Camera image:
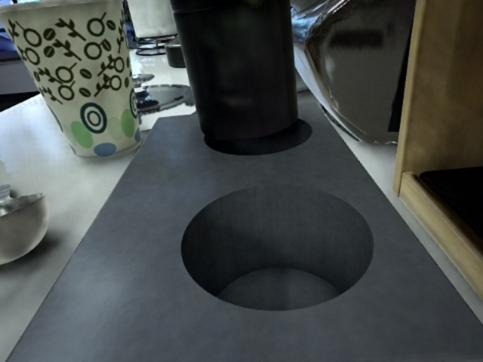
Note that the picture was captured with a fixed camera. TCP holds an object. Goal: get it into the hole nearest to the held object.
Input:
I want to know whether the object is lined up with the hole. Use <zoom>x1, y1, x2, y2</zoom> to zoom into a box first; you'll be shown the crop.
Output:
<zoom>150, 0, 370, 220</zoom>
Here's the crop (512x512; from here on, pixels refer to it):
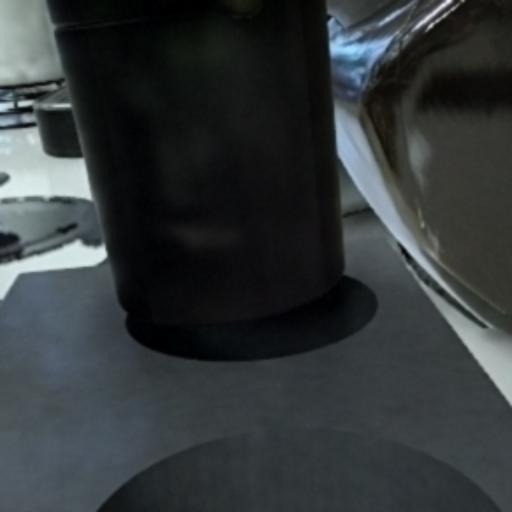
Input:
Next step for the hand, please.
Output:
Swing the object's top 3.6° to the right, pivoting on its leading end. Move the object 3.2 mm to the right and 5.2 mm nearer to the camera. Then guide it straight in.
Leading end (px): (230, 279)
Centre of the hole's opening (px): (249, 307)
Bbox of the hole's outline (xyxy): [125, 265, 378, 361]
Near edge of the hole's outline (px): (255, 360)
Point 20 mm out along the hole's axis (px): (241, 197)
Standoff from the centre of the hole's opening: 3.9 mm
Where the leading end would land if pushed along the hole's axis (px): (232, 298)
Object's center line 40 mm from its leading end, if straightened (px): (209, 43)
